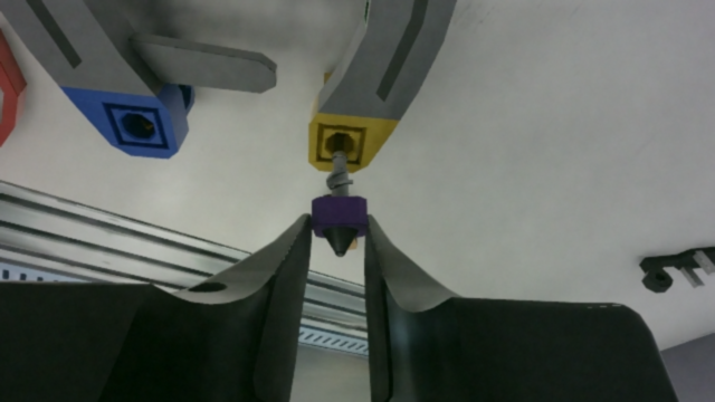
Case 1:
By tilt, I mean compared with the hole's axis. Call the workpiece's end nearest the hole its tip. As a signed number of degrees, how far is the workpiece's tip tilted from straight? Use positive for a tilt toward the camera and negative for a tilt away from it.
+24°
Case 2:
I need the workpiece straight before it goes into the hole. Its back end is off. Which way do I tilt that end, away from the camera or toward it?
Toward the camera.
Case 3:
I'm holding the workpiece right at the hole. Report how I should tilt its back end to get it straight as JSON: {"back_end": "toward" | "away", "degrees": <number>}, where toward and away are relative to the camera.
{"back_end": "toward", "degrees": 24}
